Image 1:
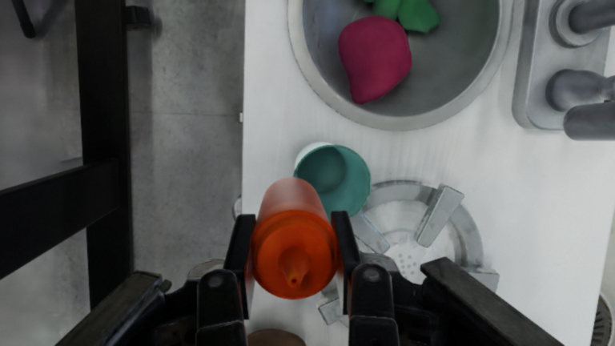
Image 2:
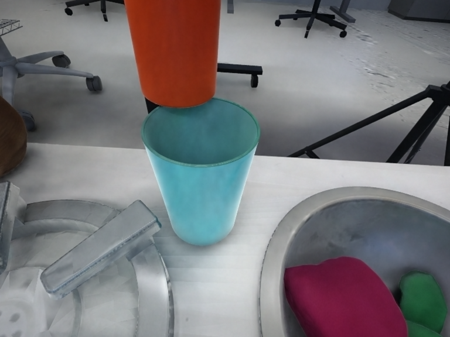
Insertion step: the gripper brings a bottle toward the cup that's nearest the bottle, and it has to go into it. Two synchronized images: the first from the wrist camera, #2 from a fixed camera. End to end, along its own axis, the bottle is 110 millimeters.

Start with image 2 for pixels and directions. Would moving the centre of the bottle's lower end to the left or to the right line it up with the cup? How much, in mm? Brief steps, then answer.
Leading end at (179, 90), cup at (202, 125)
Gap along the axis ≈ 1.9 mm
Pushed straight in, it lands at (180, 94)
Its miss has a component of 20.1 px to the left
Scale that way ≈ 2.3 px/mm
Offset = 20.1 / 2.3 = 8.7 mm
So: right, 8.7 mm
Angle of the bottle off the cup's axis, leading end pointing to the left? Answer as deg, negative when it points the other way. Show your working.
Leading end at (179, 90)
30 mm back along its center line: (174, 14)
If it were straight, that would be at (172, 14)
The difference has a component of 1.9 px to the right
At about 2.73 px/mm, that's 1.9 / 2.73 = 0.7 mm
Its tail end leans asin(0.7 / 30) = 1° that way, so its leading end points to the left
So: 1
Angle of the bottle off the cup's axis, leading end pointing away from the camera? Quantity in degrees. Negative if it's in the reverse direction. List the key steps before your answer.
If it were straight, the bottle would be seen about 63° from end-on
It's seen about 64° from end-on
Its tail end leans 64 - 63 = 1° further from the camera, so its leading end points nearer to the camera
So: -1
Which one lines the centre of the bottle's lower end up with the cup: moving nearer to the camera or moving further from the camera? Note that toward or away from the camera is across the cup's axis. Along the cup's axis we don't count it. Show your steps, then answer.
Image 2: leading end at (179, 90), cup at (202, 125)
Image 1: leading end at (291, 205), cup at (332, 184)
Let g be the gap along the axis, d the offset away from image 2's camera, and s the offset to the right in image 2
s ≈ -8.7 mm
In image 2 it looks 15.9 mm out along the axis: 0.82 g + 0.57 d + 0.03 s = 15.9
In image 1 it looks -26.6 mm across the axis (right is positive): -0.89 d + 0.46 s = -26.6
Solving: g = 2.1 mm, d = 25.4 mm
So: nearer
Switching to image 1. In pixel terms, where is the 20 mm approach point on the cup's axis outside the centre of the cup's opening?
(337, 191)
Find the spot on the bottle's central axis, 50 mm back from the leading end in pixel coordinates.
(292, 229)
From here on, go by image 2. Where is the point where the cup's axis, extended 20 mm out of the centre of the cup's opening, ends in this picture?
(201, 76)
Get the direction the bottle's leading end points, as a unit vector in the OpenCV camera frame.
[-0.08, 0.70, 0.70]
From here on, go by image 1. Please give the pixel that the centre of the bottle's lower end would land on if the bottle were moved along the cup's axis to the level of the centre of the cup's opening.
(290, 204)
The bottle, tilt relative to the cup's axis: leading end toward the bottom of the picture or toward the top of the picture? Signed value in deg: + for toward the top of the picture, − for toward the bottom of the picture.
-1
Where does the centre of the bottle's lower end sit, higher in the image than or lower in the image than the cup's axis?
lower
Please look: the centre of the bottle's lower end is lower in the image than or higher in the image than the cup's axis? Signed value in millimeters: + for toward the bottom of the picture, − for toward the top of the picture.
11.5
